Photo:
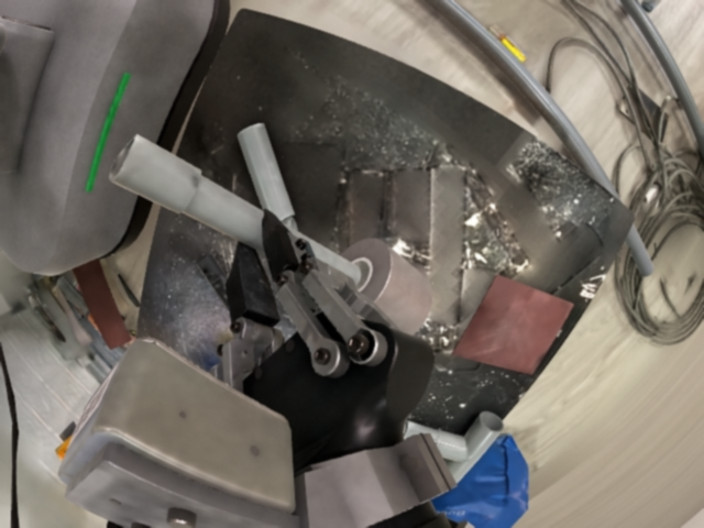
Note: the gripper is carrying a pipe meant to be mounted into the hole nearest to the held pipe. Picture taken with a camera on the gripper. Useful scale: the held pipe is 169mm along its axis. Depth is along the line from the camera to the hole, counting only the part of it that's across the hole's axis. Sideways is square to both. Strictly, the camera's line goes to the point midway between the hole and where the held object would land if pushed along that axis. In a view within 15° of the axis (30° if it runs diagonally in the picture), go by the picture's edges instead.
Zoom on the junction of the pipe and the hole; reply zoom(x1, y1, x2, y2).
zoom(310, 200, 430, 320)
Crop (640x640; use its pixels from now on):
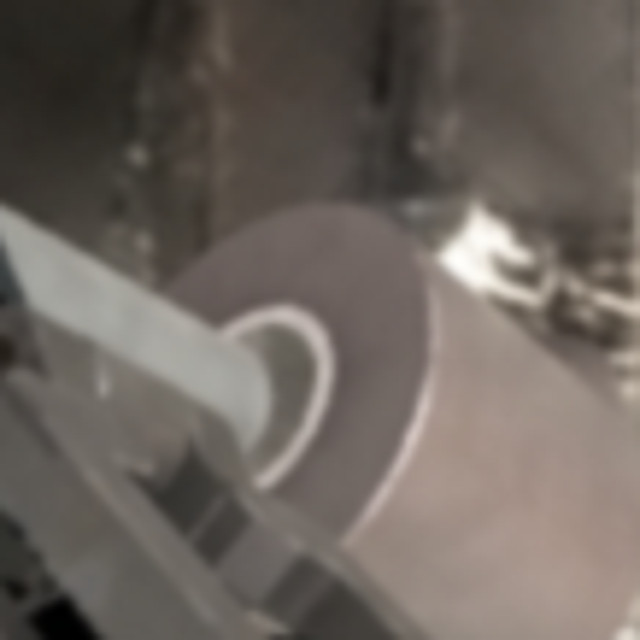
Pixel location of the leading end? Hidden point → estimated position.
[206, 415]
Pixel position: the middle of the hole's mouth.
[238, 409]
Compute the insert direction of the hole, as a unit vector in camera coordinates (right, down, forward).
[0.66, 0.46, 0.59]
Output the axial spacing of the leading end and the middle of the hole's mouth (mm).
3.9 mm
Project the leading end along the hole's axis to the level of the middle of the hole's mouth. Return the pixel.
[225, 427]
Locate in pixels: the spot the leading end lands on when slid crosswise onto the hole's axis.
[219, 396]
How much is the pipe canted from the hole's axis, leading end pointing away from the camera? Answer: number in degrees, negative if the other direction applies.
+9.3
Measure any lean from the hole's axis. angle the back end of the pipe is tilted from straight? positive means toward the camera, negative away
+9.3°
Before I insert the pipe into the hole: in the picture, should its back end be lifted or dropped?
Lifted
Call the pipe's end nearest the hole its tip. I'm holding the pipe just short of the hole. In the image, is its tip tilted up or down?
Up
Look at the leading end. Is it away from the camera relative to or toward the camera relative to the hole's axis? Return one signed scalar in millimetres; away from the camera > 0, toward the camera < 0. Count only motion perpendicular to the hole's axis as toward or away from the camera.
+0.1
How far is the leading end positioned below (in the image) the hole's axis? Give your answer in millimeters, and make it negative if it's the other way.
+3.0
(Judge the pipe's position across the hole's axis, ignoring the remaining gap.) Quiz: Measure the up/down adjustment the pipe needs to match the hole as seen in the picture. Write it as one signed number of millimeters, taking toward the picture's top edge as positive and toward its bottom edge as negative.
+3.0 mm
